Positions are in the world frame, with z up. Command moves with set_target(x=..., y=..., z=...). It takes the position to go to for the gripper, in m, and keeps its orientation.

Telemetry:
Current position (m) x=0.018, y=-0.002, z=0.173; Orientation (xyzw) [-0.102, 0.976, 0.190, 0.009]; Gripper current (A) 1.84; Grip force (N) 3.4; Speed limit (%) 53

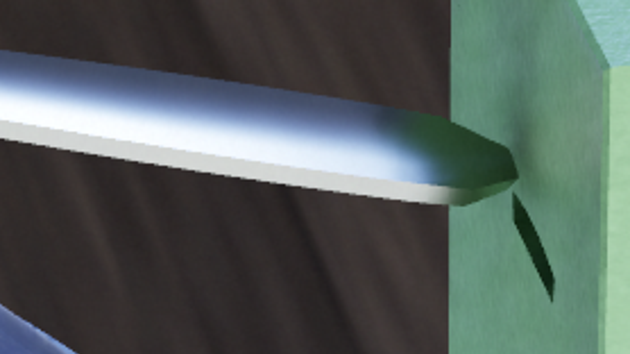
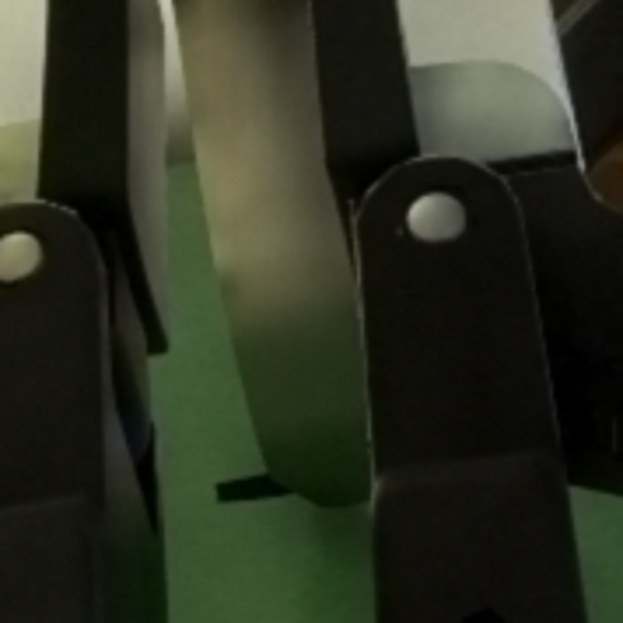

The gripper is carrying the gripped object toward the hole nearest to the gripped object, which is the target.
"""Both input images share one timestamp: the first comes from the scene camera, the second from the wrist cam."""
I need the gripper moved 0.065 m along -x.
set_target(x=-0.047, y=-0.002, z=0.173)
